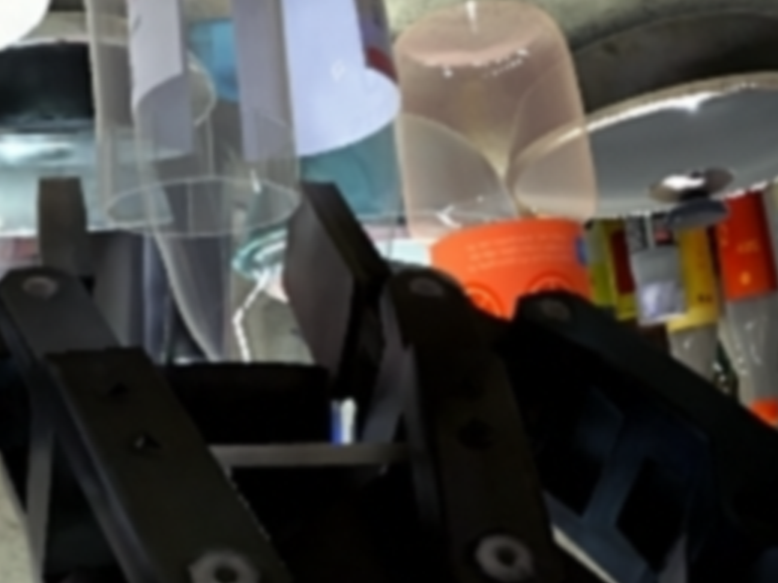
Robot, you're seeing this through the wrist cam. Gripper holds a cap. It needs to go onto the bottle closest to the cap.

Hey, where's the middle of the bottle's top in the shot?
(200, 209)
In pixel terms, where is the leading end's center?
(202, 375)
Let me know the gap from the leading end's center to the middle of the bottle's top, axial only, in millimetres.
29 mm
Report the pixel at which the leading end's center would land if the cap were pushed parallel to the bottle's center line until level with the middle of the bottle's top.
(195, 197)
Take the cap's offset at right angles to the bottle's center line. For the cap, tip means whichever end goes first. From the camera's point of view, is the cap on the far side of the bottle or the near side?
The near side
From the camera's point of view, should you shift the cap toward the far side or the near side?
The far side
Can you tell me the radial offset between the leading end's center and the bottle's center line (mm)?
7 mm
